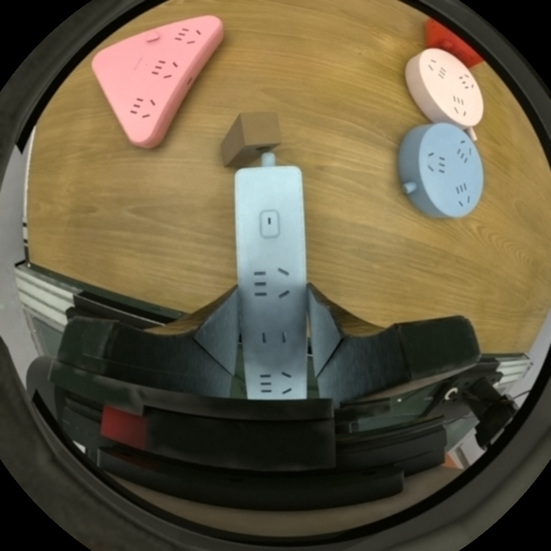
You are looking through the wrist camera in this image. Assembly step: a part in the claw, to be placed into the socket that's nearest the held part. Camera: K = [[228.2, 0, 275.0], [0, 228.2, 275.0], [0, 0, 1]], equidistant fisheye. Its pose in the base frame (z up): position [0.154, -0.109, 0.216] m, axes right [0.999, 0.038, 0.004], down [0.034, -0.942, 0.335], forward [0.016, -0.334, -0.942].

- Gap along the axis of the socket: 3.6 mm
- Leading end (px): (268, 155)

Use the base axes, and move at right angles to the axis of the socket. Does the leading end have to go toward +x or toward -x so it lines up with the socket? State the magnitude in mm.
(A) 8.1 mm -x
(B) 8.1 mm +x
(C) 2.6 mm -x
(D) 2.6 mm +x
C
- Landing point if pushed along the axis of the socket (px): (267, 150)

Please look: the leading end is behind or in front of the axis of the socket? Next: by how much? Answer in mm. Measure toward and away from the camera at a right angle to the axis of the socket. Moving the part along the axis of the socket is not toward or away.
Unclear from this view: somewhere between 3.0 mm behind and 17.0 mm behind. A closer look or another angle would help.

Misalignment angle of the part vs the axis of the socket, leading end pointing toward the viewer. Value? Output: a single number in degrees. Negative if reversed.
-14

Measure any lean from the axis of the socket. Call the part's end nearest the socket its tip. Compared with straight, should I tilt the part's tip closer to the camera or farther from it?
Closer to the camera.
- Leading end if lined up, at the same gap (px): (263, 153)
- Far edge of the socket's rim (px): (263, 149)

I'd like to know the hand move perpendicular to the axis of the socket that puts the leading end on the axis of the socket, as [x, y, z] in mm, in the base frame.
[-2.6, -0.5, 9.1]

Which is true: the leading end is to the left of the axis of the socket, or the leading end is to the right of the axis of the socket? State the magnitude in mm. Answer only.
Right, 2.7 mm

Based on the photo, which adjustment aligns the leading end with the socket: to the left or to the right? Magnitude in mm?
Left, 2.7 mm

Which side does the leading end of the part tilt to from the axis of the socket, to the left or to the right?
Right
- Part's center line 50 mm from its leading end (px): (270, 223)
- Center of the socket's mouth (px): (262, 148)

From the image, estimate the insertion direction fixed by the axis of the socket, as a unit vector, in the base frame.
[-0.19, 0.98, 0.00]

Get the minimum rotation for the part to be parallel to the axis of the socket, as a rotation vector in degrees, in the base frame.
[14, 3, 6]

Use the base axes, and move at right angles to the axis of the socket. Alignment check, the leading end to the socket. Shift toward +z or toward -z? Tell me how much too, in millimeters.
Can't tell exactly from this view: somewhere between 1.0 mm -z and 12.0 mm +z. I'd look again from closer, or from another side.
